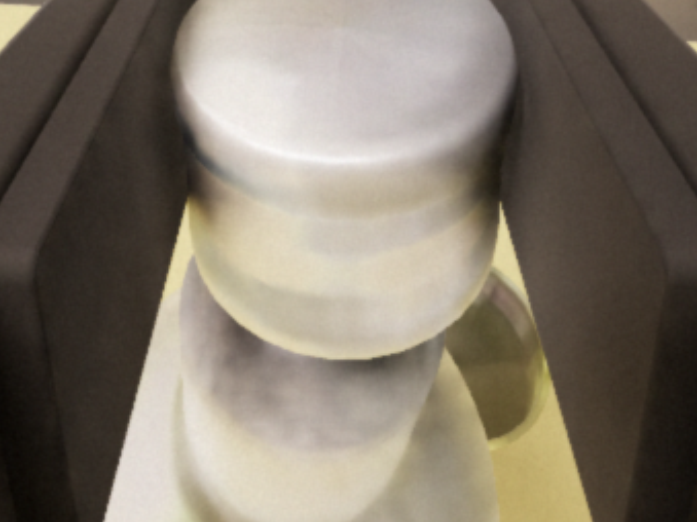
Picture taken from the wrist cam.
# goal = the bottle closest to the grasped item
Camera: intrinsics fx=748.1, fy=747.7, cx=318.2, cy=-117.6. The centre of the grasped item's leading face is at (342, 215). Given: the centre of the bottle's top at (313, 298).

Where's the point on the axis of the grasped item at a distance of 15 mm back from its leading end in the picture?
(343, 95)

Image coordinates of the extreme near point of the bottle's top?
(283, 455)

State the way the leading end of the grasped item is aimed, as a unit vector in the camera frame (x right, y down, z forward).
[0.01, 0.90, 0.44]

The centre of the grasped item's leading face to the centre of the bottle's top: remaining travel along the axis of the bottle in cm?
1.10 cm

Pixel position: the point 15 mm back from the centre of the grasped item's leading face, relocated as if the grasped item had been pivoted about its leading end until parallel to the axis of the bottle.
(361, 118)

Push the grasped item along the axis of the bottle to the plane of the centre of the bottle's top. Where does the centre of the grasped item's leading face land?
(331, 272)

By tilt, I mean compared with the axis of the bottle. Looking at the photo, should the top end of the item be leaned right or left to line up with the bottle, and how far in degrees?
Right, 7°

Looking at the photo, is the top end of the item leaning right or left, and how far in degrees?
Left, 7°

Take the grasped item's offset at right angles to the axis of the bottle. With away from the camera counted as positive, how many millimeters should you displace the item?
-3.0 mm

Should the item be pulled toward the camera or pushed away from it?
pulled

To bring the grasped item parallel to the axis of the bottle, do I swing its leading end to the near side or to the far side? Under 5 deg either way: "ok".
far side

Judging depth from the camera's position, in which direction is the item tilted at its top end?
Away from the camera's position

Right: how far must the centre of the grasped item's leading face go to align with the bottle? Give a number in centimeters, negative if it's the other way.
-0.13

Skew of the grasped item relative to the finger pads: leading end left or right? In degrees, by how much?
0 deg
